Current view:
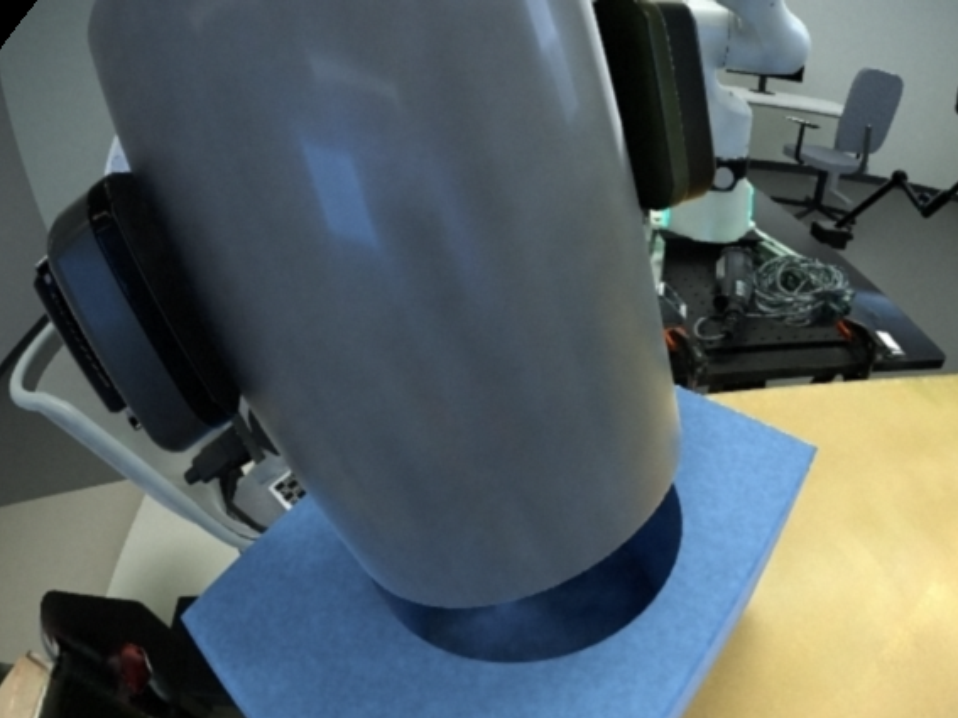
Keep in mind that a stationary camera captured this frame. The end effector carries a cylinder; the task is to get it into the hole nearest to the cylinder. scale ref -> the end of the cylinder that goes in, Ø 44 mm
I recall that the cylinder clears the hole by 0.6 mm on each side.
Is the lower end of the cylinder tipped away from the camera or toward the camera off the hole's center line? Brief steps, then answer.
If it were straight, the cylinder would be seen about 44° from end-on
It's seen about 55° from end-on
Its top leans 55 - 44 = 11° away from the camera, so its lower end points toward the camera
So: toward
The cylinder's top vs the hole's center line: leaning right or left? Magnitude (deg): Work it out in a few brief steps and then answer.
Lower end at (507, 464)
50 mm back along its center line: (343, 56)
If it were straight, that would be at (446, 13)
The difference has a component of 117.3 px left
At about 12.05 px/mm, that's 117.3 / 12.05 = 9.7 mm
Its top leans asin(9.7 / 50) = 11° that way, so its lower end points right
So: left, 11°
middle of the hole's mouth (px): (518, 510)
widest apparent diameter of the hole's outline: 318 px
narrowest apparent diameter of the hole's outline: 255 px
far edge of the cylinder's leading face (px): (497, 383)
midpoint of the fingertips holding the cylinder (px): (432, 179)
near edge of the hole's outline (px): (553, 660)
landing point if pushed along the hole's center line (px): (516, 510)
